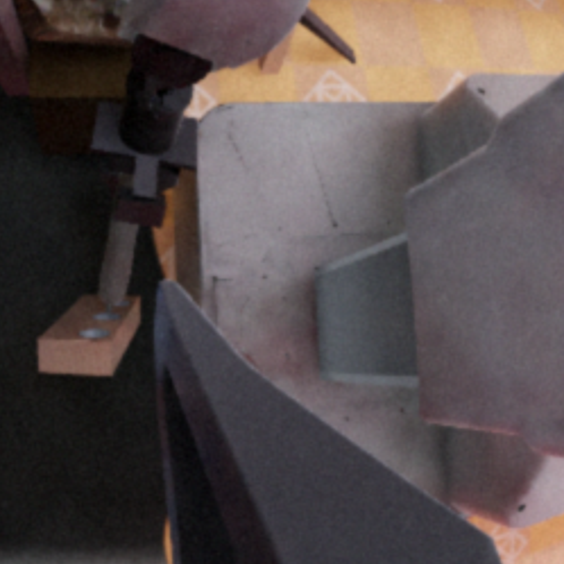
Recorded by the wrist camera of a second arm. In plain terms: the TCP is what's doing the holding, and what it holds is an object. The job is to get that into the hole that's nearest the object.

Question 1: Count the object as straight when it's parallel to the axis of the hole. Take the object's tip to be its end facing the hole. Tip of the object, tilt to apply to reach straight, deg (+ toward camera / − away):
10°

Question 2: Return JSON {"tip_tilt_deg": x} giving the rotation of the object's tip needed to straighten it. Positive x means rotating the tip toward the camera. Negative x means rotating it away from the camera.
{"tip_tilt_deg": 10}

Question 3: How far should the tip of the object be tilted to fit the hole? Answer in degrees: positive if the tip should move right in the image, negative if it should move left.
+11°

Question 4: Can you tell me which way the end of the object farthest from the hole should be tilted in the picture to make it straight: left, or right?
Left

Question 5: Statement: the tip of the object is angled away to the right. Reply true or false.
false
